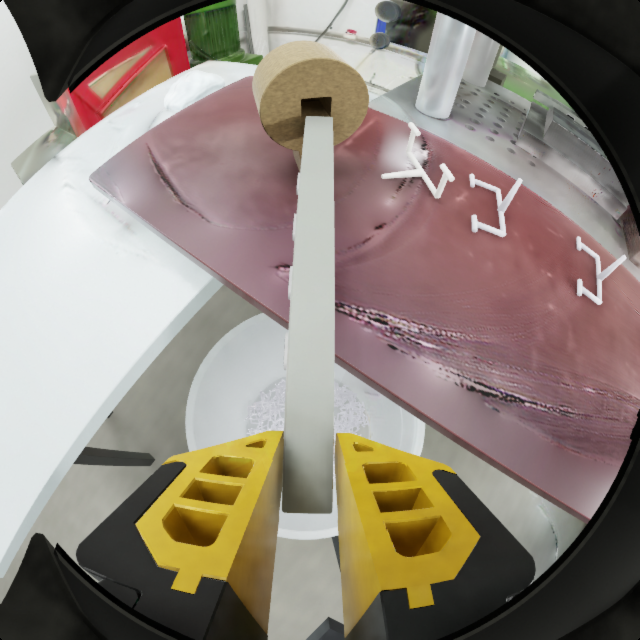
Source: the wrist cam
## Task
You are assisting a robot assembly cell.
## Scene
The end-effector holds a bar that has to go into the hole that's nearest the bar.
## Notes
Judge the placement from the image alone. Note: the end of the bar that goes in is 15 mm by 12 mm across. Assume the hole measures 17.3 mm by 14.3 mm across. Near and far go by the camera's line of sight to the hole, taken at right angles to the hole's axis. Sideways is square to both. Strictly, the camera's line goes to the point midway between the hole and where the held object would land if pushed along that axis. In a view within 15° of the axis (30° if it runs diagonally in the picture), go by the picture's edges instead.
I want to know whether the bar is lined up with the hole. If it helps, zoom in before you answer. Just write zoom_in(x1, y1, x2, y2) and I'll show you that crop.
zoom_in(270, 90, 370, 190)
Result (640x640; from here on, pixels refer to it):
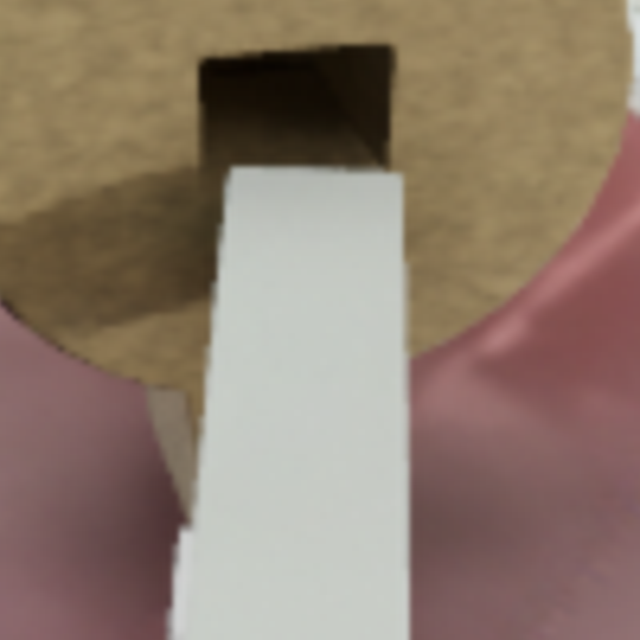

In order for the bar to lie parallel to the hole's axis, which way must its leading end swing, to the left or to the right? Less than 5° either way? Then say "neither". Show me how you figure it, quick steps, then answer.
Leading end at (313, 220)
50 mm back along its center line: (298, 584)
If it were straight, that would be at (489, 550)
The difference has a component of 183.9 px to the left
At about 13.82 px/mm, that's 183.9 / 13.82 = 13.3 mm
Its back end leans asin(13.3 / 50) = 15° that way, so its leading end points to the right
Answer: left

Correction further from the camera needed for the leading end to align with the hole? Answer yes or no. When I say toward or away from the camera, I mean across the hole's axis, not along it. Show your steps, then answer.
Leading end at (313, 220), hole at (296, 117)
Gap along the axis ≈ 5.2 mm
Pushed straight in, it lands at (298, 194)
Its miss has a component of 69.8 px further from the camera
Scale that way ≈ 9.13 px/mm
Offset = 69.8 / 9.13 = 7.6 mm
Answer: no
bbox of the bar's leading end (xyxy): [227, 163, 402, 277]
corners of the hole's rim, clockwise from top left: (198, 57), (395, 42), (387, 176), (199, 194)
